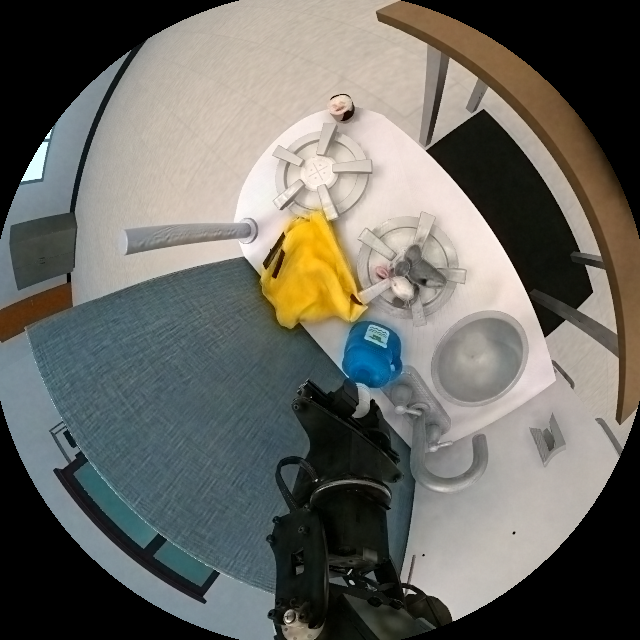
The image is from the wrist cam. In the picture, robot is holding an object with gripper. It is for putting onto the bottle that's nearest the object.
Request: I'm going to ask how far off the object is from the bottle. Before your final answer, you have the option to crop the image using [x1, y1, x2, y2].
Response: [300, 330, 400, 430]
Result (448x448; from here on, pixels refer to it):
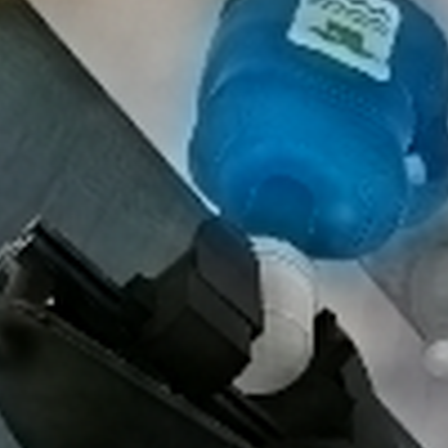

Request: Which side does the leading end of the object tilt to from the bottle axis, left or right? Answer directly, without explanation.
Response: left

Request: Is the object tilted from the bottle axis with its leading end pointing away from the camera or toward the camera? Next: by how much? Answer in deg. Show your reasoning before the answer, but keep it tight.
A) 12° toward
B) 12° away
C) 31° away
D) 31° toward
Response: Leading end at (255, 289)
20 mm back along its center line: (259, 342)
If it were straight, that would be at (232, 353)
The difference has a component of 16.6 px toward the camera
At about 3.96 px/mm, that's 16.6 / 3.96 = 4.2 mm
Its back end leans asin(4.2 / 20) = 12° that way, so its leading end points away from the camera
Answer: B

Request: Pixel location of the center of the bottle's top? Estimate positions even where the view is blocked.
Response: (273, 235)

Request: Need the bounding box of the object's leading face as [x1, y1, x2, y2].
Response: [193, 234, 316, 341]

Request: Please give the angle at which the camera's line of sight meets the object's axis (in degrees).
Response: 29°

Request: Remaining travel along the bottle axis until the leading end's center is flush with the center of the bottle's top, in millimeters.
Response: 18.4 mm

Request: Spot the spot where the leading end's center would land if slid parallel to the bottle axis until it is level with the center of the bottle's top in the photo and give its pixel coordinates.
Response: (272, 238)

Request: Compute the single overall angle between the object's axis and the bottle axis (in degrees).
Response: 17°
